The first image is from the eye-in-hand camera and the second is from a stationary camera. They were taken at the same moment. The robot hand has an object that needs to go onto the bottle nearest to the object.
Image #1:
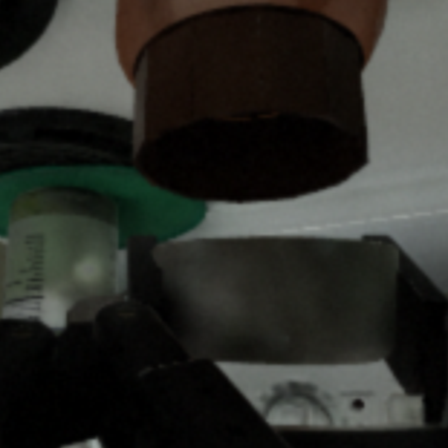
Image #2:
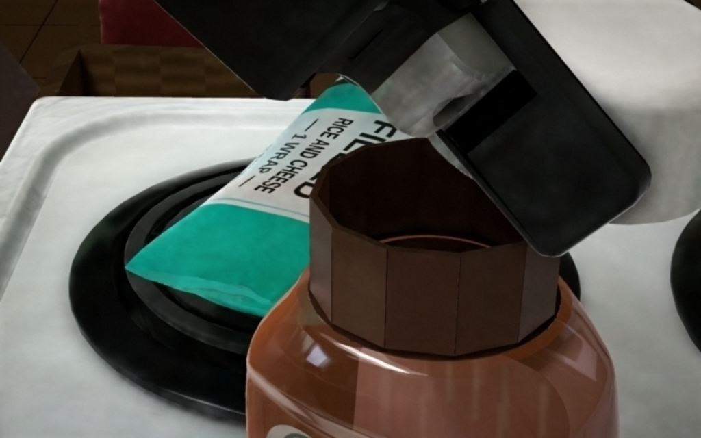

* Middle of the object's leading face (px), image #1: (271, 250)
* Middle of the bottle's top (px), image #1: (249, 164)
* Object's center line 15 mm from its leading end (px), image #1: (272, 316)
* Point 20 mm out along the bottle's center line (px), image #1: (252, 258)
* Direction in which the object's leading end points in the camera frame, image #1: [0.02, -0.99, 0.17]
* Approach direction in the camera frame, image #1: [0.02, -0.94, 0.35]
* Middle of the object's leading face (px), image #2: (565, 139)
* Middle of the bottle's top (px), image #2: (439, 190)
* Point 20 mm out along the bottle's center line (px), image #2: (444, 91)
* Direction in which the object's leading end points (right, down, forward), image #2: [-0.18, 0.82, 0.54]
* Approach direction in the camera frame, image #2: [-0.01, 0.87, 0.48]
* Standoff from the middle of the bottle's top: 12.1 mm
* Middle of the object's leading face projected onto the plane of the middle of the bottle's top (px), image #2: (559, 199)
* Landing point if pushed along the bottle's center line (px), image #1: (269, 200)

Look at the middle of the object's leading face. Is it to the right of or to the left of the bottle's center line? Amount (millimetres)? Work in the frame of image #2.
22.1 mm right

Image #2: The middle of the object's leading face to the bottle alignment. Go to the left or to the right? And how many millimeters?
22.1 mm left

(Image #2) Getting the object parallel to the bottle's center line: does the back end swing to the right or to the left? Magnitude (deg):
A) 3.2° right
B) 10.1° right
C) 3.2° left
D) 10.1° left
D

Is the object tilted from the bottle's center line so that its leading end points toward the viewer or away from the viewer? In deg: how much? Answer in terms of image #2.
3.1° away

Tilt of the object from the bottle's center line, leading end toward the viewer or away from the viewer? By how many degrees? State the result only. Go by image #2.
3.1° away
